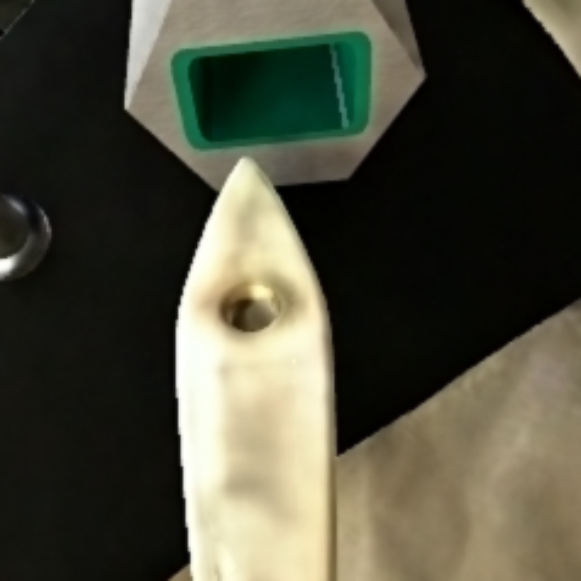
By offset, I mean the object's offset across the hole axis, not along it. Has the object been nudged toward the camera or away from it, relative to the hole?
Away from it
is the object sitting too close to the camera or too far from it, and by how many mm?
too far from the camera, 9.4 mm
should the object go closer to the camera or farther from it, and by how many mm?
closer to the camera, 9.4 mm
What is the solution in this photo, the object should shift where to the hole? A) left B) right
B
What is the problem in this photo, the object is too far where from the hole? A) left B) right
A
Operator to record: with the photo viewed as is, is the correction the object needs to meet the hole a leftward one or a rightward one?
Rightward
